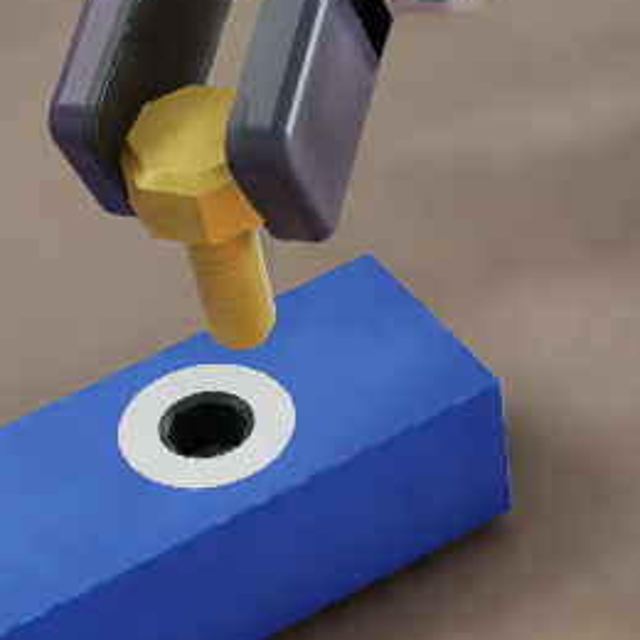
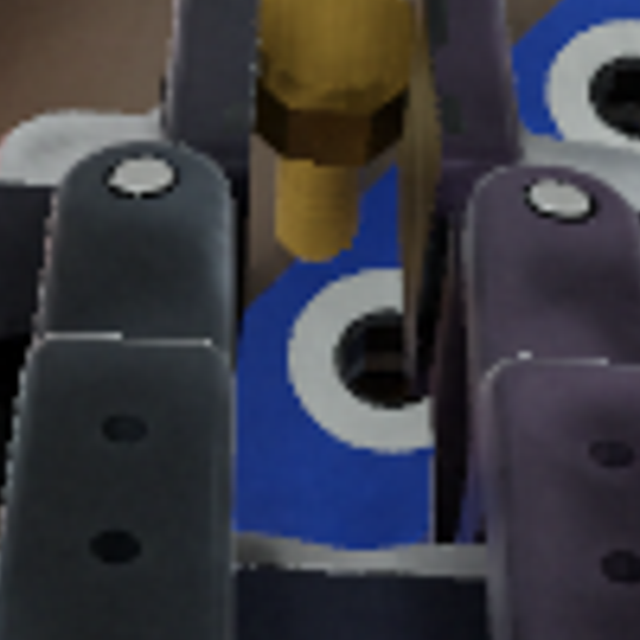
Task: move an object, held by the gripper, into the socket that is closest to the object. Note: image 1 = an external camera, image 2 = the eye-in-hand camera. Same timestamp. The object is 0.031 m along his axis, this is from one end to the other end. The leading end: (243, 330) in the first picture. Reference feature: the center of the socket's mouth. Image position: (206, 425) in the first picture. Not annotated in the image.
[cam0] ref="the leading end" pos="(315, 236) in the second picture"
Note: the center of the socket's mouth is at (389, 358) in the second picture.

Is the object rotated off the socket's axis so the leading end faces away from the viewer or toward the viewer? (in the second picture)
toward

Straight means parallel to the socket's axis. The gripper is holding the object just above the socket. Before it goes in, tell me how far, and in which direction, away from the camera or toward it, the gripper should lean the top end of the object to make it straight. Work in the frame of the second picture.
5 degrees, toward the camera

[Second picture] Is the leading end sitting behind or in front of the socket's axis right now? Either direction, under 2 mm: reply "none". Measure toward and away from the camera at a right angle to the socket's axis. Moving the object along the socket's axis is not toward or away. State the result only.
behind

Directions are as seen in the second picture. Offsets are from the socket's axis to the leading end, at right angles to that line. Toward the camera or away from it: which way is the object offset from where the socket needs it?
Away

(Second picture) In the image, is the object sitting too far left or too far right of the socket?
Left
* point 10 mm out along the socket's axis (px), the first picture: (195, 362)
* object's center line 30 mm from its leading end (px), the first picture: (194, 134)
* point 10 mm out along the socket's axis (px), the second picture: (396, 313)
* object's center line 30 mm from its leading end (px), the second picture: (333, 32)
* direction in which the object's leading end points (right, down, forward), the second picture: [-0.04, 0.61, 0.79]
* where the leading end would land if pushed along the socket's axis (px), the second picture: (308, 328)
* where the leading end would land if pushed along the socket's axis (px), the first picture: (264, 454)

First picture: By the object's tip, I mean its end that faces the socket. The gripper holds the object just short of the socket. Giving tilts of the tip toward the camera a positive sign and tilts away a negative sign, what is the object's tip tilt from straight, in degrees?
-4°
